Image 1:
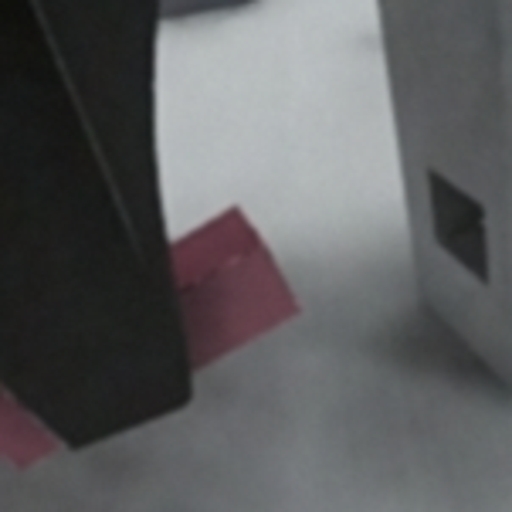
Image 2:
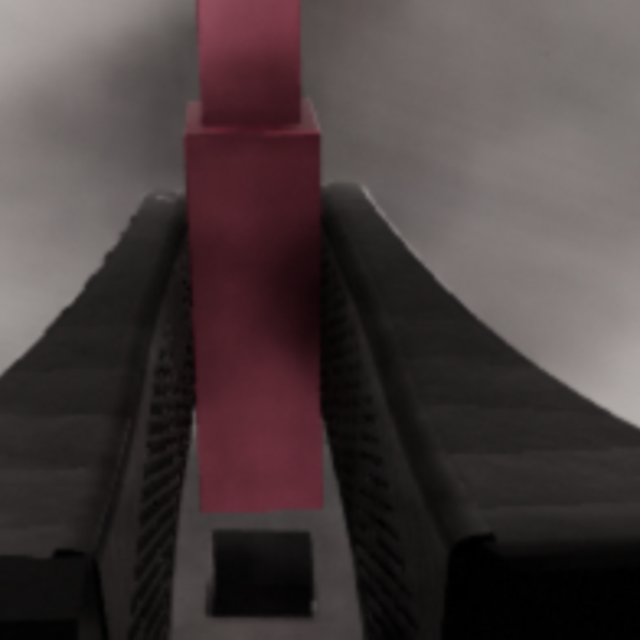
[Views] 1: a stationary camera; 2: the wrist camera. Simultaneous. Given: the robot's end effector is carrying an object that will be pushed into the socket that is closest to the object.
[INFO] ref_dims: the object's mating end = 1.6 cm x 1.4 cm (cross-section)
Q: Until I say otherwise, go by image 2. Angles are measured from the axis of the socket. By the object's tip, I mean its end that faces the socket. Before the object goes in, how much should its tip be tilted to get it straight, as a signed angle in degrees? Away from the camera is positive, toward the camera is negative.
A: +10°
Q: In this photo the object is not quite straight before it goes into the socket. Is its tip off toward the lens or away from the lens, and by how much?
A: Toward the lens, 10°
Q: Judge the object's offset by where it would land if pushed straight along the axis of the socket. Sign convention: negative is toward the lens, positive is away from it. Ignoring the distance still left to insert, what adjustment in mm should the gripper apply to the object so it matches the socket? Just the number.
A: 8
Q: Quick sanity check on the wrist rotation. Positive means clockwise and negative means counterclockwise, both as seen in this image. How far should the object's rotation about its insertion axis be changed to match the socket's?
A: 3°
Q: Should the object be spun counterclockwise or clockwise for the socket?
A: Clockwise
